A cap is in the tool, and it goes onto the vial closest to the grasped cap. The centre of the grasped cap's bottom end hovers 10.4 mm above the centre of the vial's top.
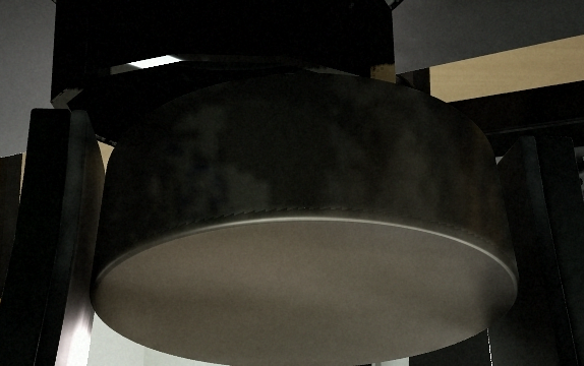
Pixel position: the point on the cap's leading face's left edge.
(109, 192)
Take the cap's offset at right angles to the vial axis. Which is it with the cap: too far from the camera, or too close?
Too far from the camera, 1.4 mm.
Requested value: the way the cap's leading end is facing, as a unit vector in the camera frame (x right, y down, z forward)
[-0.01, -0.87, 0.50]
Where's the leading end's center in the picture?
(300, 192)
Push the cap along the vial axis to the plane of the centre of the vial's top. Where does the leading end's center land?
(298, 122)
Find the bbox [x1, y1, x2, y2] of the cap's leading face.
[107, 72, 495, 267]
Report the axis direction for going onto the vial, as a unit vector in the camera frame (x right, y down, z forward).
[-0.02, -0.98, 0.22]
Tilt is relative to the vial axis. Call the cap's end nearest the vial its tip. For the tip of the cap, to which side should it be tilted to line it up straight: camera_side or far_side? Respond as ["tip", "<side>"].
["tip", "camera_side"]
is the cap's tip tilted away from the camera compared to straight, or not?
yes
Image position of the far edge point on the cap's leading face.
(293, 267)
